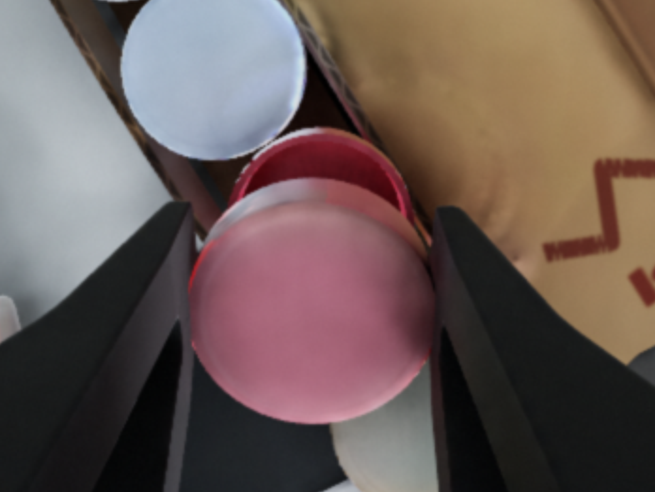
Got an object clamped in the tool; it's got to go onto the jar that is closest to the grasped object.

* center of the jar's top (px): (319, 228)
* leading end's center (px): (313, 289)
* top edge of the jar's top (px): (319, 132)
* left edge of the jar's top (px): (224, 227)
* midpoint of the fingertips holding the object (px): (313, 242)
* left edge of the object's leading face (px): (195, 287)
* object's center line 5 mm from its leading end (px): (312, 306)
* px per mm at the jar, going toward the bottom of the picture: 7.5
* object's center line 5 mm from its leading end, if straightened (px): (313, 296)
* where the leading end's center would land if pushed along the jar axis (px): (313, 283)

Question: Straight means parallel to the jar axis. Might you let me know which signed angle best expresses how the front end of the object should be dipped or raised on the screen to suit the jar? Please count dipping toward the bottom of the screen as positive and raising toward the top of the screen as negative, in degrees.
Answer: +14°

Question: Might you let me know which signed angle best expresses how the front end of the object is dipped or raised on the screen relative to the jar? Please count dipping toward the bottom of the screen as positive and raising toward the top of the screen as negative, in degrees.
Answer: -14°

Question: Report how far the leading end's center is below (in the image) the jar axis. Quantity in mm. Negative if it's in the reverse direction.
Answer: +7
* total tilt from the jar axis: 14°
